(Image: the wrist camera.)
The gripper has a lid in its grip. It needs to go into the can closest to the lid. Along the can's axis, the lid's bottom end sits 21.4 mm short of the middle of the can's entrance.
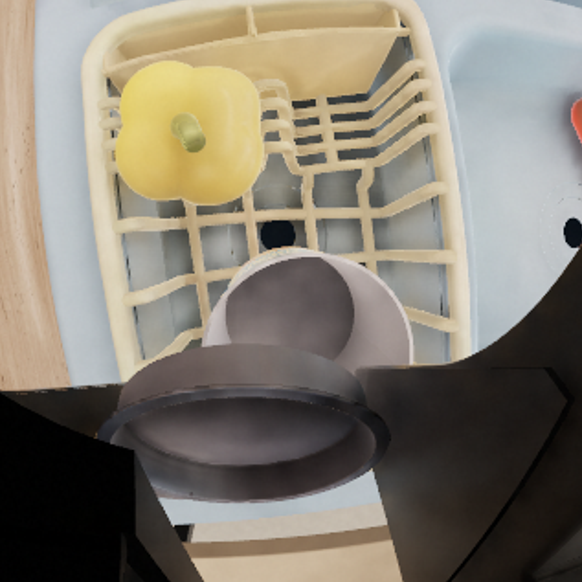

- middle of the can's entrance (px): (310, 363)
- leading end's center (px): (242, 418)
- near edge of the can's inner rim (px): (295, 256)
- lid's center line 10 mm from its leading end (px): (243, 456)
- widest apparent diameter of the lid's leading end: 247 px
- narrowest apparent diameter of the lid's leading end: 121 px
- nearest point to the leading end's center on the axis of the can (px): (321, 388)

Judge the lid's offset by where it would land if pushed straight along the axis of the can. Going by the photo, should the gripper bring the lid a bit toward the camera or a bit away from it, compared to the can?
A bit toward the camera, 4.5 mm.

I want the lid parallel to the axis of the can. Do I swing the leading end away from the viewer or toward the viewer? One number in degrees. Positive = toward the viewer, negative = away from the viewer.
-39

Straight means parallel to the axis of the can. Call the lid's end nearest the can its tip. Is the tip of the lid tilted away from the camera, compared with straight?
No
